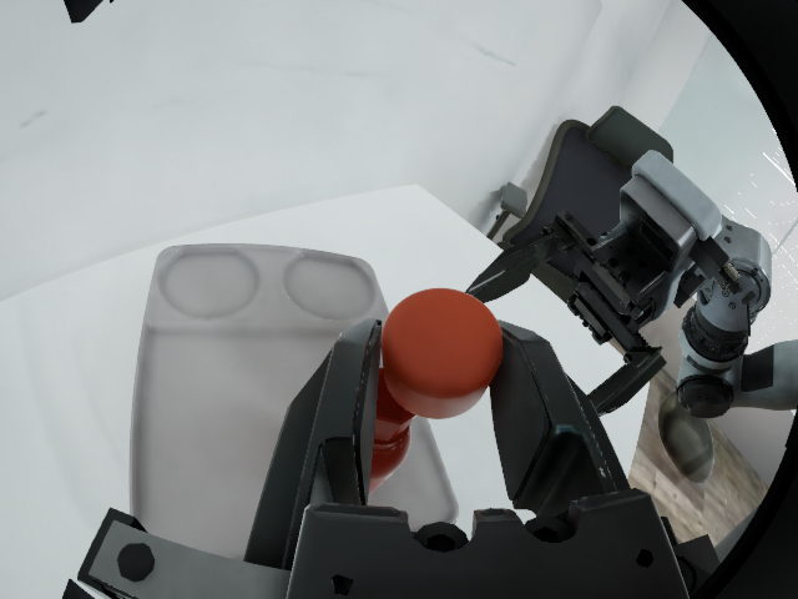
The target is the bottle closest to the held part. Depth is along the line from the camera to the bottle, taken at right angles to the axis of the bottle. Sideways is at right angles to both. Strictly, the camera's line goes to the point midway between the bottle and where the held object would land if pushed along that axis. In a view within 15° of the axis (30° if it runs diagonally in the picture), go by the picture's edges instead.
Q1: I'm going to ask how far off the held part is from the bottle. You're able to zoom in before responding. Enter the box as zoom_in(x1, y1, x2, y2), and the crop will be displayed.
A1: zoom_in(250, 260, 510, 520)
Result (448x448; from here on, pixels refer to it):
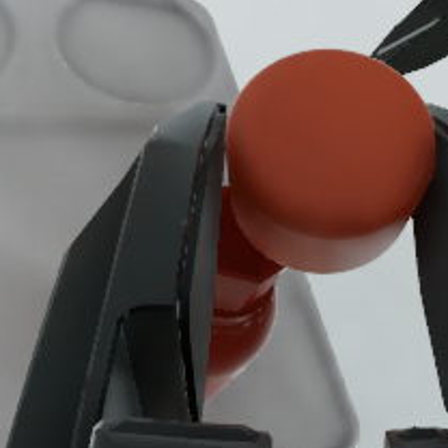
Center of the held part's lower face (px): (321, 187)
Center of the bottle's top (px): (242, 232)
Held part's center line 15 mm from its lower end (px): (330, 145)
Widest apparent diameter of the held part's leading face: 182 px
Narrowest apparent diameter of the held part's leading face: 164 px
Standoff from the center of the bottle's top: 35.9 mm
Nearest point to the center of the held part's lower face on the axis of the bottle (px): (311, 131)
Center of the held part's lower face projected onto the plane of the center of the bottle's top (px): (247, 282)

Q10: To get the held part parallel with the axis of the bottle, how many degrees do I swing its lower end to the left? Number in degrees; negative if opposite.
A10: 11

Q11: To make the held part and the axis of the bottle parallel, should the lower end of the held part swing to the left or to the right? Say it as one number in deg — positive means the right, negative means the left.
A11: -11

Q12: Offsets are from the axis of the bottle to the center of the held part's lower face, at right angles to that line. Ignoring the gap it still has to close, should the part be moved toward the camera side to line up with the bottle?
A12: No

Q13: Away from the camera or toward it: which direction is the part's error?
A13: Toward the camera.

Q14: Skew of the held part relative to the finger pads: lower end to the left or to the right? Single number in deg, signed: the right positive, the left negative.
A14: -1

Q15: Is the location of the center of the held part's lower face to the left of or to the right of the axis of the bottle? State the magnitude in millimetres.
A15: 7.1 mm right

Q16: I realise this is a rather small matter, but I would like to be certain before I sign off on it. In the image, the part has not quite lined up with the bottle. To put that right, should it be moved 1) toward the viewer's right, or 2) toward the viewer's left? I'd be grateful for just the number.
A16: 2

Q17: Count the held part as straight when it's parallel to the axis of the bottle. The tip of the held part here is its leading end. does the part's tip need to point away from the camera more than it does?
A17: no

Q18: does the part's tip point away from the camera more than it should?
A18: yes
